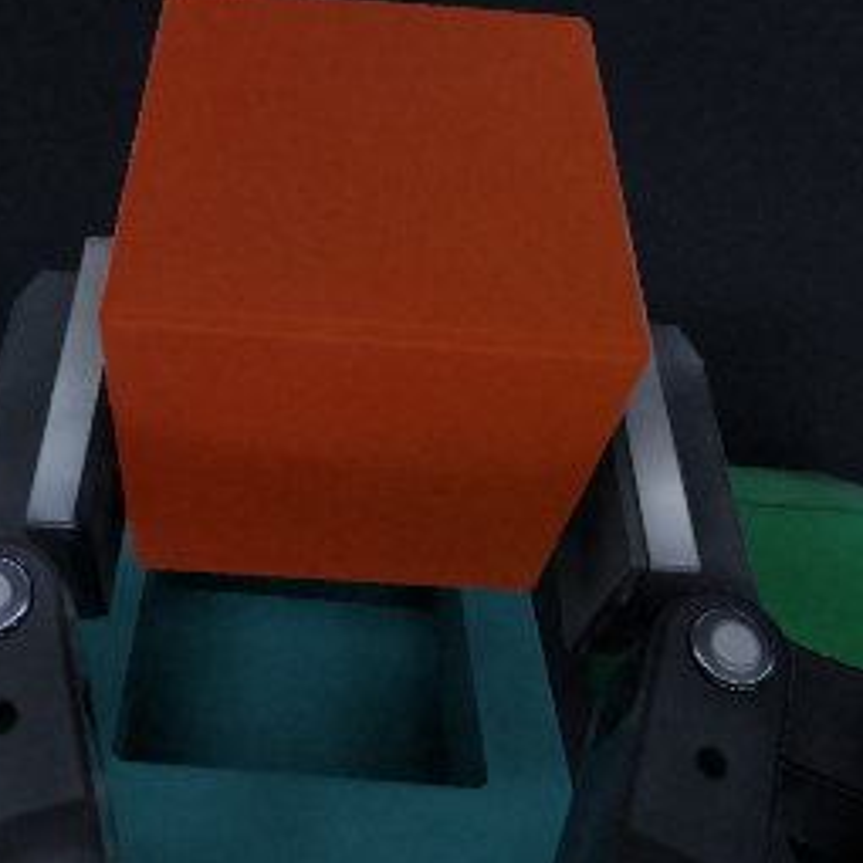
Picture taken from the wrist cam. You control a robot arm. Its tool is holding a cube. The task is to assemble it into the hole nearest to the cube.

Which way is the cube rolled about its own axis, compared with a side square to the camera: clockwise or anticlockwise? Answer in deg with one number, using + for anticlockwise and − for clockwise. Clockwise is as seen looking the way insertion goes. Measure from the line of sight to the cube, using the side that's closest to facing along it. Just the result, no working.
+6
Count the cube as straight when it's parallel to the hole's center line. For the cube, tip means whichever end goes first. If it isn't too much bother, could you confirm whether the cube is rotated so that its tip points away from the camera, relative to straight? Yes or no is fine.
Yes
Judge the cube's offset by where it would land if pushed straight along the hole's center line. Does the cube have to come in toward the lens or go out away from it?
in
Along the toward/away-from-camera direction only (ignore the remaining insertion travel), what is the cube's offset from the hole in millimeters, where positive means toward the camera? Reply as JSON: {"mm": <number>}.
{"mm": -3.1}
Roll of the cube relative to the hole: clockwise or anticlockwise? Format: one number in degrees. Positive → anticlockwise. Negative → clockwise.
0
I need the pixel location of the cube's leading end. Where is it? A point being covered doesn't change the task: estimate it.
[339, 414]
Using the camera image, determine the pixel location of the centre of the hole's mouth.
[304, 626]
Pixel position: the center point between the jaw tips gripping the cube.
[356, 285]
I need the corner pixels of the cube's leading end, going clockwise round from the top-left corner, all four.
[179, 263], [506, 287], [535, 598], [131, 572]
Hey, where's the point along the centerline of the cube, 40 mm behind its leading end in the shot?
[370, 209]
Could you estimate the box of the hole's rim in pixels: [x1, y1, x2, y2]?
[109, 498, 489, 790]
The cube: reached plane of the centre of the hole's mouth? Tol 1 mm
no
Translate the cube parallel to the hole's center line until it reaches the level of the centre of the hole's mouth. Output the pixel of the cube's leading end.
[306, 611]
